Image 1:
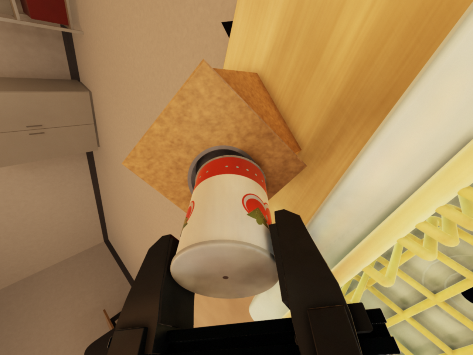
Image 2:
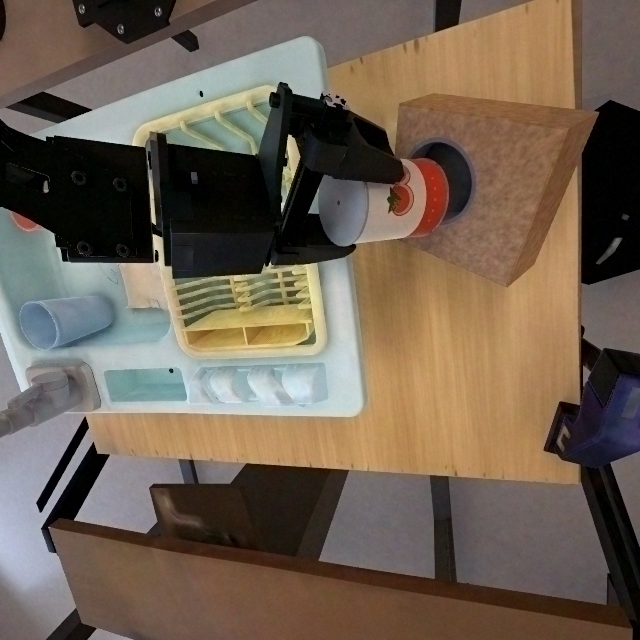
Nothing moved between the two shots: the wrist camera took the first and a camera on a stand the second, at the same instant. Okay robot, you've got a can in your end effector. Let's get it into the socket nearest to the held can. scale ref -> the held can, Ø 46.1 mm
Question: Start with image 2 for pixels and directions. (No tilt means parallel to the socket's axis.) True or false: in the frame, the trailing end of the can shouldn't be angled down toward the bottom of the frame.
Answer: False
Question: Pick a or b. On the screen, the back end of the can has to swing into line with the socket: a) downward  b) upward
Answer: a
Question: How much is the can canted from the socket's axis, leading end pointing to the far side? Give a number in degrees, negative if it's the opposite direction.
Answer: -1
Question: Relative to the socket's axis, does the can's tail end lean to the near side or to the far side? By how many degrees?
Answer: far side, 1°
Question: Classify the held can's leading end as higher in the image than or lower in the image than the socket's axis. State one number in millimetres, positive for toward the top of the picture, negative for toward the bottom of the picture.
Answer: -3.5
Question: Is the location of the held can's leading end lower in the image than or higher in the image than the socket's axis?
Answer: lower
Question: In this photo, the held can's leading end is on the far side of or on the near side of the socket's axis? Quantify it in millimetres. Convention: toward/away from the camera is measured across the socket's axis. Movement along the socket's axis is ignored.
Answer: far side, 4.9 mm
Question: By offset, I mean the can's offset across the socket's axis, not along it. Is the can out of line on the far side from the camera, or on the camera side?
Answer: On the far side from the camera, 4.9 mm.
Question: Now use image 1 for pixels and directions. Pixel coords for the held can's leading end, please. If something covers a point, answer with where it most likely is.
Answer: (230, 185)
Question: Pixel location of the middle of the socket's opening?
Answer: (224, 181)
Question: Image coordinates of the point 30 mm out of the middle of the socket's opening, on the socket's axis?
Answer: (221, 201)
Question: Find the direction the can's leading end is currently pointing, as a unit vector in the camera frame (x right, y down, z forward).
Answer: [0.02, -0.62, 0.79]
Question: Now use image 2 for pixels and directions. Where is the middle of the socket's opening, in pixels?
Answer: (435, 183)
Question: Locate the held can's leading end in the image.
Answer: (418, 199)
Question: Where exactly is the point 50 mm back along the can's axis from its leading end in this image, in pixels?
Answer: (353, 202)
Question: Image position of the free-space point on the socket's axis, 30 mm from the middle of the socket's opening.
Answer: (405, 199)
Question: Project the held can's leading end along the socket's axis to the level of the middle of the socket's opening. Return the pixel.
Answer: (432, 192)
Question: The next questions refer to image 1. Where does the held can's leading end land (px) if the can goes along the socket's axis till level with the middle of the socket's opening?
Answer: (231, 177)
